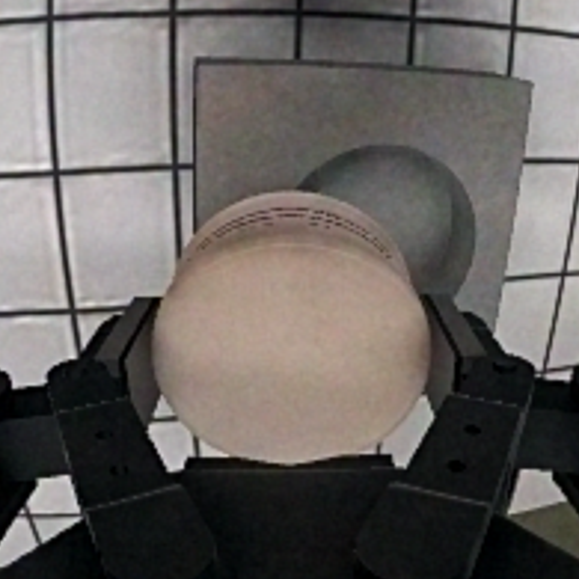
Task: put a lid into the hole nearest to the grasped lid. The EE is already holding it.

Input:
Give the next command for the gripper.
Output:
Tilt the lid's rear end 11.3° to the right, pivoting on its leading end. Shift the lid 0.0303 m to the right and 0.0051 m toward the top of the picture. Then push it straight in.
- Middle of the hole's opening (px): (378, 252)
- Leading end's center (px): (291, 306)
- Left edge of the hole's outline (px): (269, 263)
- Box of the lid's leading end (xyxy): [172, 190, 410, 402]
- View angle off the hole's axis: 29.1°
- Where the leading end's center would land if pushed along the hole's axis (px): (279, 278)
